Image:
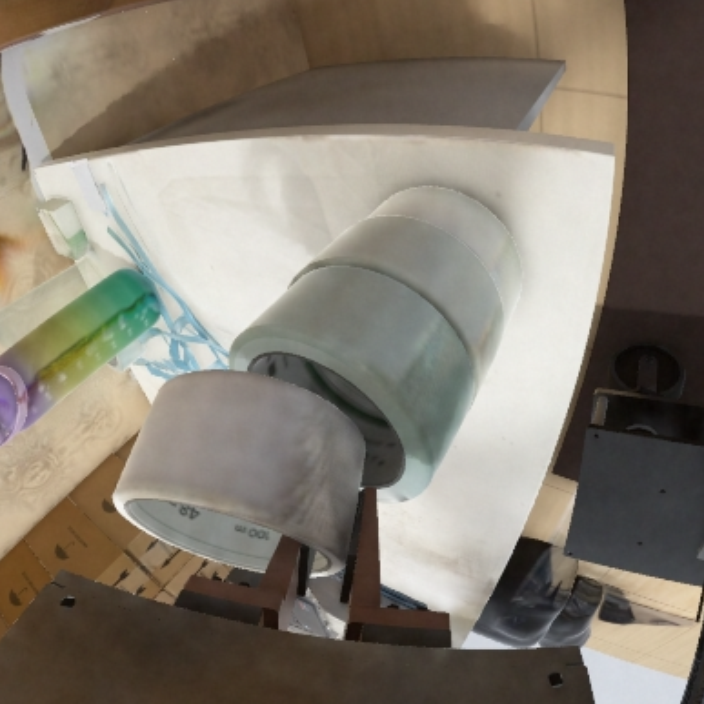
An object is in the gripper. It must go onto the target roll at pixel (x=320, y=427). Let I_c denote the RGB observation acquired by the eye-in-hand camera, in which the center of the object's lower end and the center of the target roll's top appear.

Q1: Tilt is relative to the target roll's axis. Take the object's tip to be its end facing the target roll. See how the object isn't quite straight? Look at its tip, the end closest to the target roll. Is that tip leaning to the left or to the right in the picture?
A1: Left
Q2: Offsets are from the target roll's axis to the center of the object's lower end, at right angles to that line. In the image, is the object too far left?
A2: Yes
